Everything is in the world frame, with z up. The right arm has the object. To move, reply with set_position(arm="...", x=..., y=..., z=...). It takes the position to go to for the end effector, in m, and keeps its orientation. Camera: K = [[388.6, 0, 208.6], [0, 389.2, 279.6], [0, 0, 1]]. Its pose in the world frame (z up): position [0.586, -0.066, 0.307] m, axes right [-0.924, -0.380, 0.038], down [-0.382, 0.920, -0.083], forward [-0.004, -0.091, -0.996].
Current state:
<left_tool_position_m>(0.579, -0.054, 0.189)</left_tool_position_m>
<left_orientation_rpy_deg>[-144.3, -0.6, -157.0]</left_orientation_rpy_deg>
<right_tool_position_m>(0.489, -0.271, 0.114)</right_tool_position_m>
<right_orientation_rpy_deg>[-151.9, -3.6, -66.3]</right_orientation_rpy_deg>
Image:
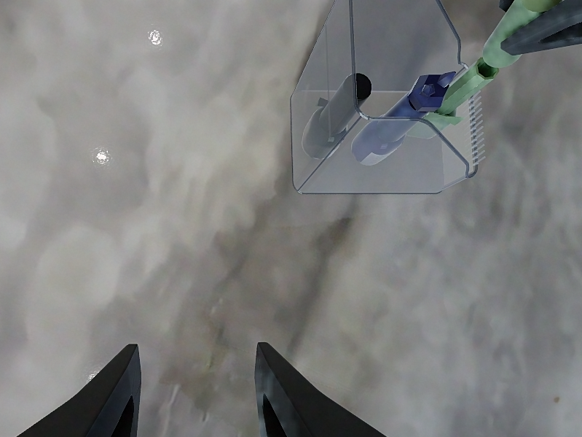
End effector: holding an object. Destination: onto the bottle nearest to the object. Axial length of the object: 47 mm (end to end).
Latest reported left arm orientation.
[-144.3, -0.6, -157.0]
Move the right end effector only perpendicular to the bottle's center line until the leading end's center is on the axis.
set_position(arm="right", x=0.487, y=-0.271, z=0.114)
